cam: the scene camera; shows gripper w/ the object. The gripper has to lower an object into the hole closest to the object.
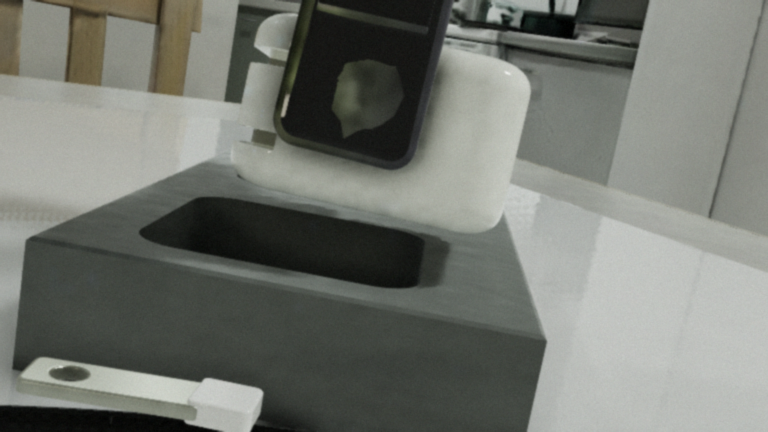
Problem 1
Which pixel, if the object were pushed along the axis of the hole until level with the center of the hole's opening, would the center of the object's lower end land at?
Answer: (357, 245)
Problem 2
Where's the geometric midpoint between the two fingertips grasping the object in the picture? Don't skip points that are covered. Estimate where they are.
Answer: (335, 161)
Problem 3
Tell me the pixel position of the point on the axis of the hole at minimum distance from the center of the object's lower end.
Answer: (302, 195)
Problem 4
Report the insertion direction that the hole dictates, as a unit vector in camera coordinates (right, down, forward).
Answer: [-0.18, 0.97, 0.19]
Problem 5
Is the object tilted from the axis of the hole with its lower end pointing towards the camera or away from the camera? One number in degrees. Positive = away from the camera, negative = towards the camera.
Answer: -7
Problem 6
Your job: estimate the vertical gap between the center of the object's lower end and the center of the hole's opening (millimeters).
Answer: 7
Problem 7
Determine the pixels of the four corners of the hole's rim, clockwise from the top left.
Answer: (124, 238), (204, 192), (427, 235), (419, 295)
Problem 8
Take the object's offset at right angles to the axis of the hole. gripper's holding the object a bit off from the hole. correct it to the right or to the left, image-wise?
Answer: to the left
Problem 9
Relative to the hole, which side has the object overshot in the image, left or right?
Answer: Right
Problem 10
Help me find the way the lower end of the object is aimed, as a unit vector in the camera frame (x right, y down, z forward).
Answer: [-0.22, 0.97, 0.07]
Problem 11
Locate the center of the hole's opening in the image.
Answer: (296, 236)
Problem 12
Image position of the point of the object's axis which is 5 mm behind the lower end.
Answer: (371, 178)
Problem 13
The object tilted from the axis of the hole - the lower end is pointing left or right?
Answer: Left
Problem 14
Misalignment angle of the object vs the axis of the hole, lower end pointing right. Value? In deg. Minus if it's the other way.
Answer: -3
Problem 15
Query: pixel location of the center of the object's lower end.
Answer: (364, 205)
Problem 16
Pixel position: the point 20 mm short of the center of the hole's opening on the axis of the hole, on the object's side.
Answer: (314, 126)
